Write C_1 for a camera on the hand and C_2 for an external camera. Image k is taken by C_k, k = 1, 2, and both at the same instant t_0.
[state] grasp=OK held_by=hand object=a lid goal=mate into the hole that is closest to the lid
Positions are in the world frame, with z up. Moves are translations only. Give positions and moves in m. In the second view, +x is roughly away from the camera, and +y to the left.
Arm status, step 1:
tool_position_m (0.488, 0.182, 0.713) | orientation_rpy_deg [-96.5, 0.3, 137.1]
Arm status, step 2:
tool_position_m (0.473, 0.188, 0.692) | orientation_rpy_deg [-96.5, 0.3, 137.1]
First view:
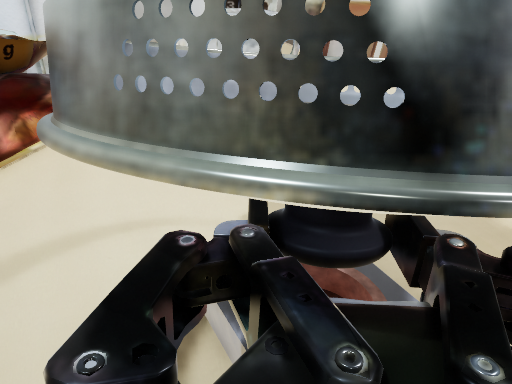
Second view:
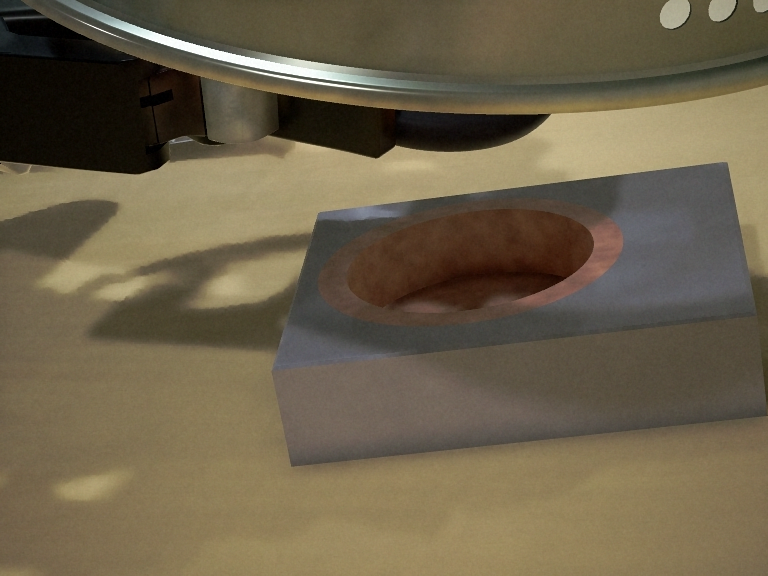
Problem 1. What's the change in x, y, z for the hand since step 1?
(-0.015, 0.006, -0.021)
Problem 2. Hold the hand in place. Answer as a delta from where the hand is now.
(0.000, 0.000, 0.000)
